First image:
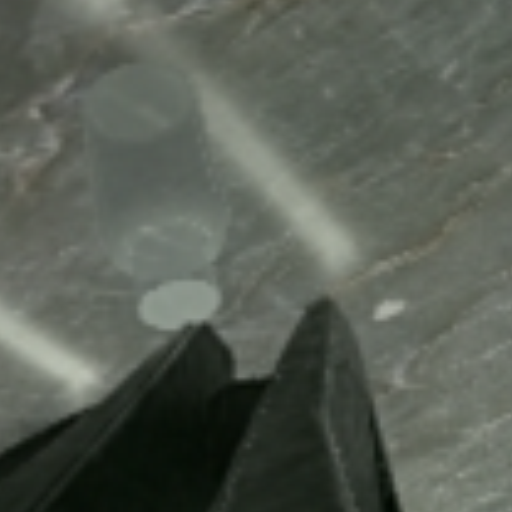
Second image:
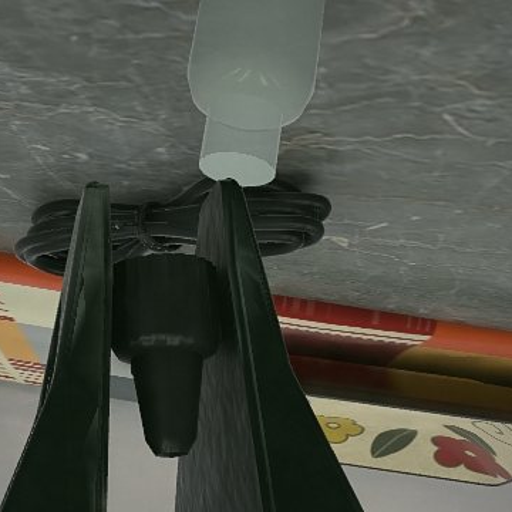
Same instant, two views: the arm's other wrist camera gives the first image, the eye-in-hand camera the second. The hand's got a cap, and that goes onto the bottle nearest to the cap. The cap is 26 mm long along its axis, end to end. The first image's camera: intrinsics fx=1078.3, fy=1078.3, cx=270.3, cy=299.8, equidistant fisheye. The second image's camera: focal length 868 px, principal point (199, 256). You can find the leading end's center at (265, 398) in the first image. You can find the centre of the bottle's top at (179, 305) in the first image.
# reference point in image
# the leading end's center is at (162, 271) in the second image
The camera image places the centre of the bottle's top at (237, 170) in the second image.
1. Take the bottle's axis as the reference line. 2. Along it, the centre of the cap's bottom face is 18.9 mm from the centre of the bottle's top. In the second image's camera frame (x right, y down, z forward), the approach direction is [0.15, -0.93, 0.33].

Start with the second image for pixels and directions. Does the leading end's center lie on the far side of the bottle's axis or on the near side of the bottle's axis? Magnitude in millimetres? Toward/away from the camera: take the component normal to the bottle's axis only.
Near side, 2.9 mm

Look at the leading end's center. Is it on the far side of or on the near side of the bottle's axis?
Near side

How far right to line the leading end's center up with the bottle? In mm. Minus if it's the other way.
8.4

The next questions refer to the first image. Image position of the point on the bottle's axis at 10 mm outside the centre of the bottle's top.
(191, 363)

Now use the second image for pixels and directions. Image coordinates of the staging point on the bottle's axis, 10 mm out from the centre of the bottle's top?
(227, 230)

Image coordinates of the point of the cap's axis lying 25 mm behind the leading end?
(171, 450)

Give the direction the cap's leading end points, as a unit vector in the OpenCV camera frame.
[-0.06, -0.93, 0.36]

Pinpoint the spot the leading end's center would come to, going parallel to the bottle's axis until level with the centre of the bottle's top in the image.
(183, 152)

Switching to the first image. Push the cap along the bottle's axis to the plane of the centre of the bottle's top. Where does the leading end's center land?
(238, 287)
